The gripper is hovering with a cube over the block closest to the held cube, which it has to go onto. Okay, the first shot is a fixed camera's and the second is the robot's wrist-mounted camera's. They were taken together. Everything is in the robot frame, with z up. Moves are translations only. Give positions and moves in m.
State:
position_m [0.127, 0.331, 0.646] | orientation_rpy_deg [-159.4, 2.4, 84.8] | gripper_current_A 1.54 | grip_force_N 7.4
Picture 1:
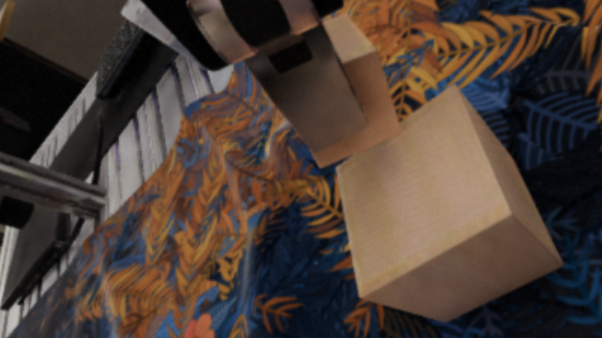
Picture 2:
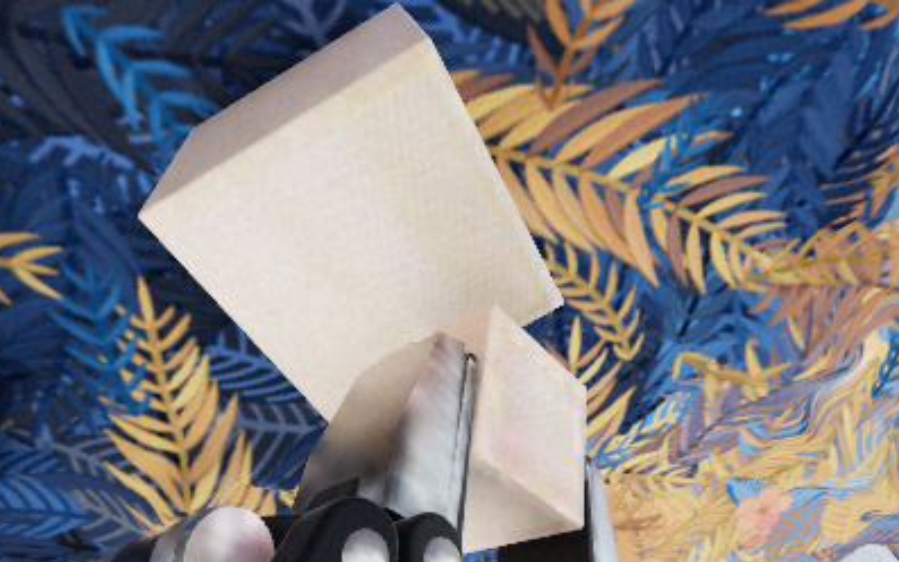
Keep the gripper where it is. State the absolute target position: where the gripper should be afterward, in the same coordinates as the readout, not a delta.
[0.127, 0.331, 0.646]
